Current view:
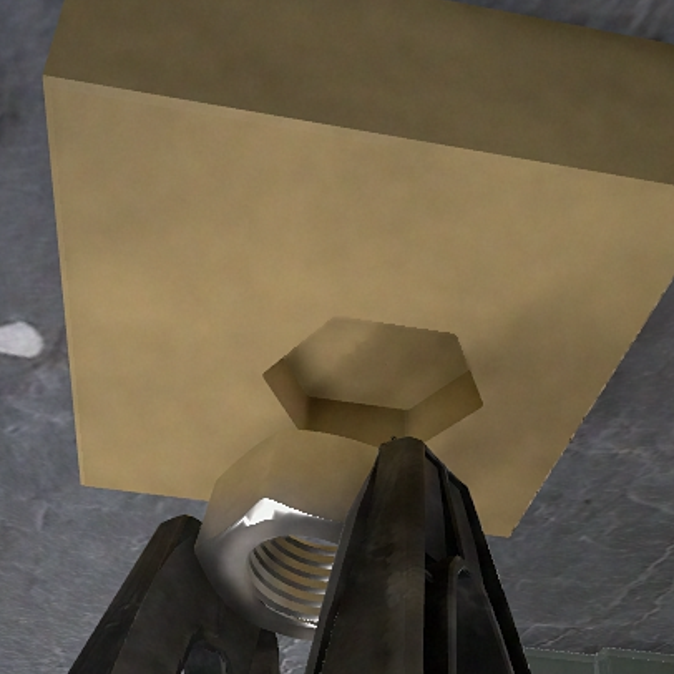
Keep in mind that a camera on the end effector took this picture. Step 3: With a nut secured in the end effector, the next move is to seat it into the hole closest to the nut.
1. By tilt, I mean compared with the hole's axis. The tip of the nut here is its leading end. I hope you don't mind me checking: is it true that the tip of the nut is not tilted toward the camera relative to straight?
Yes

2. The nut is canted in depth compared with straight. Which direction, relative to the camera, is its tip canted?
Away from the camera

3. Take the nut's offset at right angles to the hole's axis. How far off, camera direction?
3.2 mm too close to the camera.

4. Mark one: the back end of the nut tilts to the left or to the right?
left

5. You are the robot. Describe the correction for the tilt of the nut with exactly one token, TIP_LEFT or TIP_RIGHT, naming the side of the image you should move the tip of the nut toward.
TIP_LEFT

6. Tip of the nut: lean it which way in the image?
Left

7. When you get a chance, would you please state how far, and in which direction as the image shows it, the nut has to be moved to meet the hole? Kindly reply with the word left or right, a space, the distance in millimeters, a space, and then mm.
right 5.6 mm

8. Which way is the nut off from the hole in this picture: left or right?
left

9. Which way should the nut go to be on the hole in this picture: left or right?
right
